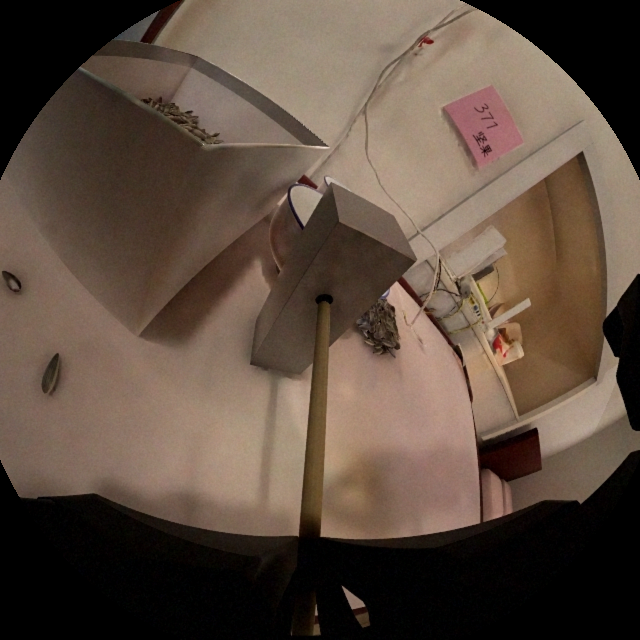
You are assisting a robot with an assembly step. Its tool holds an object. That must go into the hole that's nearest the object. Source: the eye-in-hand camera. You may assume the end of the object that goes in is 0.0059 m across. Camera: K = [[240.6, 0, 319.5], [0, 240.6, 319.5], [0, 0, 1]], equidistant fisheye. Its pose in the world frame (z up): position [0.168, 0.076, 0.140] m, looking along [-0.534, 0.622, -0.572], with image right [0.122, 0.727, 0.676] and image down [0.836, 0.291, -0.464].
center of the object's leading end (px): (324, 303)
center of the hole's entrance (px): (324, 300)
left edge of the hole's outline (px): (316, 300)
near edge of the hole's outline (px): (324, 294)
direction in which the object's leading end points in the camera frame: [0.06, -0.81, 0.58]
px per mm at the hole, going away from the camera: 1.4
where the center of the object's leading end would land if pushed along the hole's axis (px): (324, 301)
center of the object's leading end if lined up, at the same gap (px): (324, 302)

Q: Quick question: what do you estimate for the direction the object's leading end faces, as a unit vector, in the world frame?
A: [-0.98, 0.17, 0.08]

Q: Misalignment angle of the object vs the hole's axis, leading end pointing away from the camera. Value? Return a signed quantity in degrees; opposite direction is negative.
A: -1

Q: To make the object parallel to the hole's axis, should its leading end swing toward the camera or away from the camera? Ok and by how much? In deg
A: away, 1°

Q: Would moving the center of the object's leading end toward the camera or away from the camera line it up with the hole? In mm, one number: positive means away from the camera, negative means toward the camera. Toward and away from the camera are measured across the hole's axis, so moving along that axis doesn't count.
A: -0.6

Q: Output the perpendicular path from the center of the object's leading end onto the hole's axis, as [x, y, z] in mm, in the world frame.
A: [0.0, -0.3, 0.6]

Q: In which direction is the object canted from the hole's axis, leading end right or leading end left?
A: right

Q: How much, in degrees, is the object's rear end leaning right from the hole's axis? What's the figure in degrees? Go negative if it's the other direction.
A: -5

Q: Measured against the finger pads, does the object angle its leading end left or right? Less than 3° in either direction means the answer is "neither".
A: neither

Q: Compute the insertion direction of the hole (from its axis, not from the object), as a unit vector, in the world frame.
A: [-0.99, 0.12, 0.00]
